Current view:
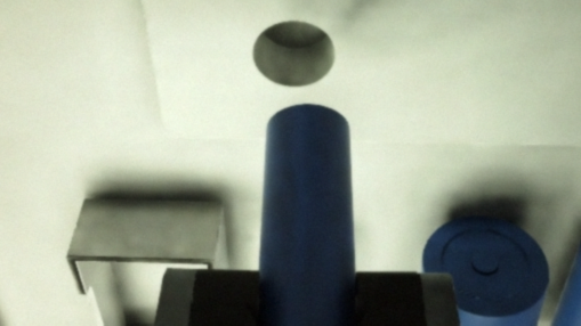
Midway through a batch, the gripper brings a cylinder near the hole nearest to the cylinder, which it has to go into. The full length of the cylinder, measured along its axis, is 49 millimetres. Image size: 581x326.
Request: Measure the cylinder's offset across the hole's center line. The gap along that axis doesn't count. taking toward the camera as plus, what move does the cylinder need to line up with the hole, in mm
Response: +2.1 mm

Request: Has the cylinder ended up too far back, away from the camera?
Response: Yes

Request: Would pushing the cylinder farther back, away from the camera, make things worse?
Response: Yes

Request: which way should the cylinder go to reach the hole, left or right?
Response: left

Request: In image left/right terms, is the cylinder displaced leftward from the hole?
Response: No

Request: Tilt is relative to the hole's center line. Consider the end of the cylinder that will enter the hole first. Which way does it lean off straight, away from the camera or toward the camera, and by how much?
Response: Toward the camera, 7°
